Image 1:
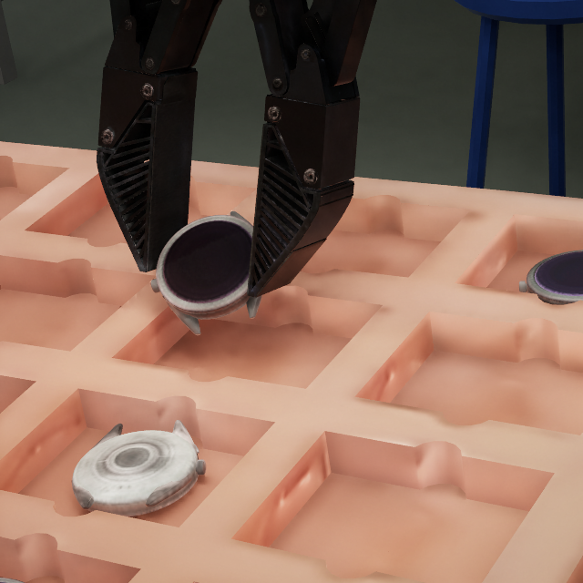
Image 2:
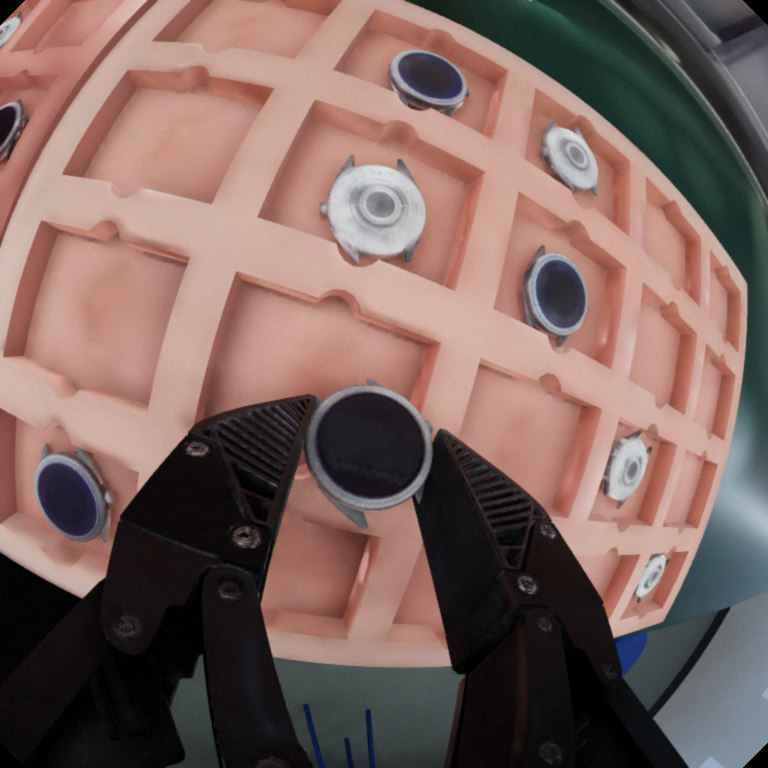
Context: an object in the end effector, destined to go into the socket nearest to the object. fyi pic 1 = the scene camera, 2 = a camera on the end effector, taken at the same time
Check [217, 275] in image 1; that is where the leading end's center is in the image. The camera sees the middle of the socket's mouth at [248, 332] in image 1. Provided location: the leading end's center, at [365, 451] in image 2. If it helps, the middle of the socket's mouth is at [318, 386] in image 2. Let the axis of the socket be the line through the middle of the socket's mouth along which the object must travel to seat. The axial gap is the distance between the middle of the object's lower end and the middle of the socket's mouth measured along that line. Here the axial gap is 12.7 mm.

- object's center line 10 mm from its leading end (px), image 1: [209, 261]
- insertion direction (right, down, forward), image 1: [0.14, 0.88, 0.45]
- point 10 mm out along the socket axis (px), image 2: [320, 389]
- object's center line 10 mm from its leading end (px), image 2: [372, 443]
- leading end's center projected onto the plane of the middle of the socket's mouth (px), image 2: [358, 442]
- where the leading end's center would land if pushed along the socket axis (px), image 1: [223, 305]
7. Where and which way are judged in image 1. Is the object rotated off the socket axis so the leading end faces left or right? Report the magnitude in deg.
right, 12.3°
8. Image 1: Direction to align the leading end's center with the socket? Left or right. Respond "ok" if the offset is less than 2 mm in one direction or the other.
right
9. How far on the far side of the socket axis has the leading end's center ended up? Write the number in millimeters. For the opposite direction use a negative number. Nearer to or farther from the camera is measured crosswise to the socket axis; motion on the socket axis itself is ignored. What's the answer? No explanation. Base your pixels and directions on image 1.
+24.5
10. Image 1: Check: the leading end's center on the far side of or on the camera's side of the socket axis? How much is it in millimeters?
far side, 24.5 mm
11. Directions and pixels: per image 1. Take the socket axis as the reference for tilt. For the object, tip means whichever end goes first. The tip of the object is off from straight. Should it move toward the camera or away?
toward
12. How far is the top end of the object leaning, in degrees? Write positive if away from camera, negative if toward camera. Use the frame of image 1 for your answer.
-28.5°
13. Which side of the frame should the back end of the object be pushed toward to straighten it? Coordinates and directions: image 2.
Left
